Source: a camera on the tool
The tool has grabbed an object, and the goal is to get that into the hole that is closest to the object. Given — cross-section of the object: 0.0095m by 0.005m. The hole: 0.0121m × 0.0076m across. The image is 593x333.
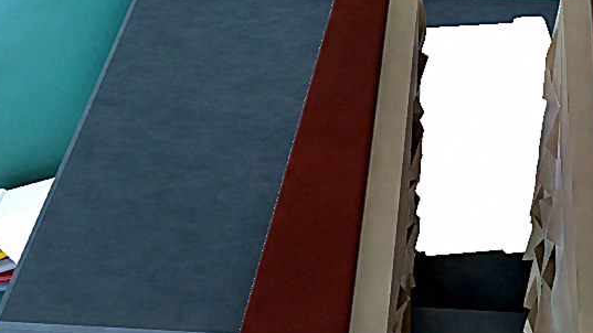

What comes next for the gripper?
Swing the object's rear end 4° away from the camera, pivoting on its leading end. Twist it 11° clockwise, as seen from its rear end. Move the object 4 mm toward the camera. Then slide it straight in.

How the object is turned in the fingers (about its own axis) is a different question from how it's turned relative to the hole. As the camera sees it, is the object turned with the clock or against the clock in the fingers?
against

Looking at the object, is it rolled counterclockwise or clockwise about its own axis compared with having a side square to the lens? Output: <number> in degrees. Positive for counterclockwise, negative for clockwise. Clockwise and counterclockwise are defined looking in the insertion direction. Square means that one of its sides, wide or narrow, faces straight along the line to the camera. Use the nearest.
+13

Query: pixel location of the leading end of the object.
(469, 235)

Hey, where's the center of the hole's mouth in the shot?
(461, 274)

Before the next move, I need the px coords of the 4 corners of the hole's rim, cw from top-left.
(388, 238), (536, 246), (538, 313), (380, 305)

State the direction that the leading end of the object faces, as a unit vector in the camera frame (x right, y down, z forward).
[-0.06, 0.76, 0.65]

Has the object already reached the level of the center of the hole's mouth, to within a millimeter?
yes

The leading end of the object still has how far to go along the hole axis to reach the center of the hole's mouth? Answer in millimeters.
0 mm

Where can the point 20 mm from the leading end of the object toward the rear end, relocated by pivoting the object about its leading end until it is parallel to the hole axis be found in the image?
(483, 31)

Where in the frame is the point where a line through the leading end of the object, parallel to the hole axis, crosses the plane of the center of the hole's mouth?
(469, 238)
